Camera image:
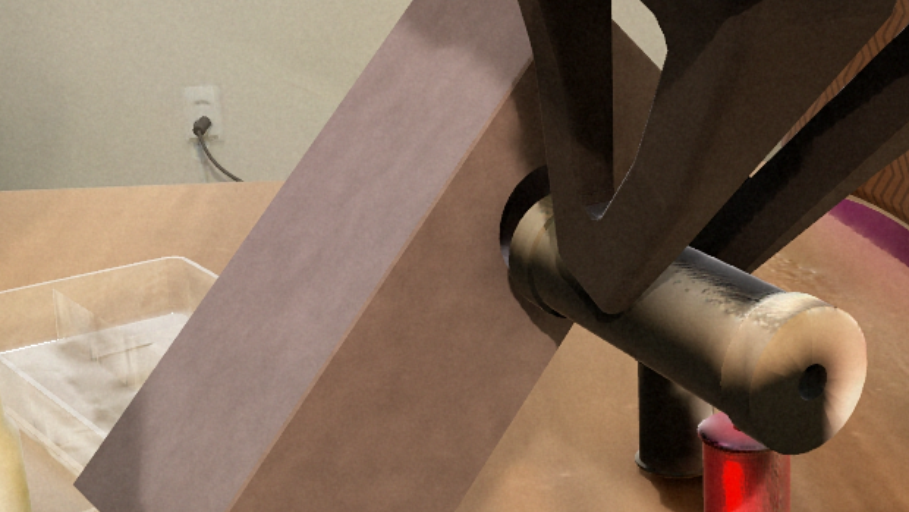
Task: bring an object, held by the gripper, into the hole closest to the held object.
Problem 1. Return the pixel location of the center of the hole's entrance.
[551, 224]
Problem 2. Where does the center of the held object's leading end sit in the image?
[559, 247]
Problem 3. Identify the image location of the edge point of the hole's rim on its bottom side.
[529, 284]
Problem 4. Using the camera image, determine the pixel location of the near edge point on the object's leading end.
[511, 230]
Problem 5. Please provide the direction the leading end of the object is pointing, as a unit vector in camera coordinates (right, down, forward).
[-0.50, -0.22, 0.83]
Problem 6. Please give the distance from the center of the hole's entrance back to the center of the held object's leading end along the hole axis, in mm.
5.6 mm
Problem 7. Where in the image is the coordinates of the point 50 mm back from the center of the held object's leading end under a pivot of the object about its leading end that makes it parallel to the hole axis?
[776, 328]
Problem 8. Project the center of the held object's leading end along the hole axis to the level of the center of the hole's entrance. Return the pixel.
[539, 240]
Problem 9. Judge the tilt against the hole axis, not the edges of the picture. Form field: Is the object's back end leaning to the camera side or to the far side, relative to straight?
The back end leans 3° to the camera side.
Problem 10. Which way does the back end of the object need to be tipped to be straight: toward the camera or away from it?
The back end needs to be tipped away from the camera.
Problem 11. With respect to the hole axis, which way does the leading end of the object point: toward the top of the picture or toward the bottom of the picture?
Up
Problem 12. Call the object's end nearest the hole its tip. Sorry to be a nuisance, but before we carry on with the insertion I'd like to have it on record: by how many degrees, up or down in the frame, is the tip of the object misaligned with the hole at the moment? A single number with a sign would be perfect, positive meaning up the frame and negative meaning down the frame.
+5°
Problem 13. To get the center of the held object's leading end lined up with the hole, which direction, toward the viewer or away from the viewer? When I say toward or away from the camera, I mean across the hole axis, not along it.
Away
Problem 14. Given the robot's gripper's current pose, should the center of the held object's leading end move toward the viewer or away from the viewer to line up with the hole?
Away
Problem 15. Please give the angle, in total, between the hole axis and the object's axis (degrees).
6°
